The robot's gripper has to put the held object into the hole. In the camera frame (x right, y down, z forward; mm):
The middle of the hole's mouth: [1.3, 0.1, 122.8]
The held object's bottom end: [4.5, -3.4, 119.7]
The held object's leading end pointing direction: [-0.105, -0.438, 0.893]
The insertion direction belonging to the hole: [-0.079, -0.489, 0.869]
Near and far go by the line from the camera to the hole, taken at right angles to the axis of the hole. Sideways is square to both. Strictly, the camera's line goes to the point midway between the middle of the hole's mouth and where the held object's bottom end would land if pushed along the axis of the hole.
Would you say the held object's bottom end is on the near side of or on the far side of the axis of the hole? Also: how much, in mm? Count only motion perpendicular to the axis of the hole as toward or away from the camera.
near side, 3.9 mm

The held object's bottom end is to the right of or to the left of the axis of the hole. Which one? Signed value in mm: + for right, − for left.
4.0

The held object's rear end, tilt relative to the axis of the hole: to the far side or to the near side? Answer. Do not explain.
near side

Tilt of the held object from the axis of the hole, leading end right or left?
left
